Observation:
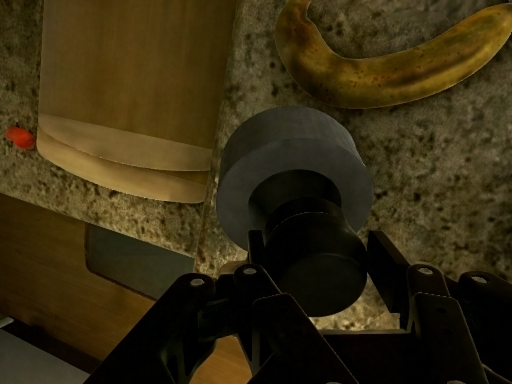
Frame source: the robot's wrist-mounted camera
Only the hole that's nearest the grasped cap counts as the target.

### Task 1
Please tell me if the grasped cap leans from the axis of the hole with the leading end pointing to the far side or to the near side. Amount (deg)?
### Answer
far side, 6 degrees

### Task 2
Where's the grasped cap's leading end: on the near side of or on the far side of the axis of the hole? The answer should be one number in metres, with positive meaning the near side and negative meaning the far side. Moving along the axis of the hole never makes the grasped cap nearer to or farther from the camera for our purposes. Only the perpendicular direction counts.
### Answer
-0.0042

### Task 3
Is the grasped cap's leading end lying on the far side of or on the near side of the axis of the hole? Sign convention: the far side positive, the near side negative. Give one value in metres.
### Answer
0.0042

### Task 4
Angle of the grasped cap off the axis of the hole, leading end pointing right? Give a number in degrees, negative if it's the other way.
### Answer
-1

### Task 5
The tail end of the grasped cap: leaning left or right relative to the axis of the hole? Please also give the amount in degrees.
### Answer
right, 1 degree
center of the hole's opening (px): (294, 208)
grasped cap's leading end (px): (305, 232)
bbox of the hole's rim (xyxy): [247, 169, 341, 242]
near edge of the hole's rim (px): (286, 170)
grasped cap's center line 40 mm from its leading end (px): (318, 283)
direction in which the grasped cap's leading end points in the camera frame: [-0.02, -0.50, 0.86]

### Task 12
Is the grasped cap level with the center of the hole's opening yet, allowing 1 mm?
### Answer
no
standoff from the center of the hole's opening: 0.0169 m
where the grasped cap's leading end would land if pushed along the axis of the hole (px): (301, 212)
